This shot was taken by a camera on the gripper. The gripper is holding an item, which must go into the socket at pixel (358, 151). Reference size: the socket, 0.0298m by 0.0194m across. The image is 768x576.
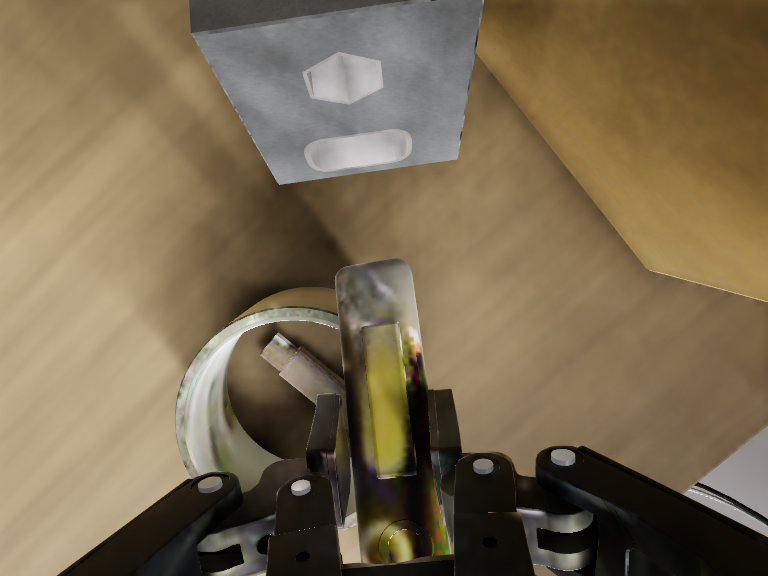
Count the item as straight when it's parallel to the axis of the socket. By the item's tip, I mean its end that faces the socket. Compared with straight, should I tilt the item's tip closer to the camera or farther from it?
Closer to the camera.
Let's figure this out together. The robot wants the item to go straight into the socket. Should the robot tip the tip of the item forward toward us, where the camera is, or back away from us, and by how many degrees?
Forward toward us, 5 degrees.
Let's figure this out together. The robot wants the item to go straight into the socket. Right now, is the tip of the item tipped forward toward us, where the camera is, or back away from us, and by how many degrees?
Back away from us, 5 degrees.
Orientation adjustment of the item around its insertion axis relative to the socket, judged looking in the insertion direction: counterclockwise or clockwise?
clockwise
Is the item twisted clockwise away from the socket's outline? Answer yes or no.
No
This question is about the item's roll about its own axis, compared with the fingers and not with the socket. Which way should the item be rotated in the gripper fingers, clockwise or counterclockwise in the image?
Clockwise
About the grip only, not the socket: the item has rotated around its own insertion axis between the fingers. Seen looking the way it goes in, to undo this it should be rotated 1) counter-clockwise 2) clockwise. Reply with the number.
2
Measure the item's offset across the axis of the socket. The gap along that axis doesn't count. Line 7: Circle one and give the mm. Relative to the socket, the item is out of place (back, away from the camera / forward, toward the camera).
Back, away from the camera, 20.3 mm
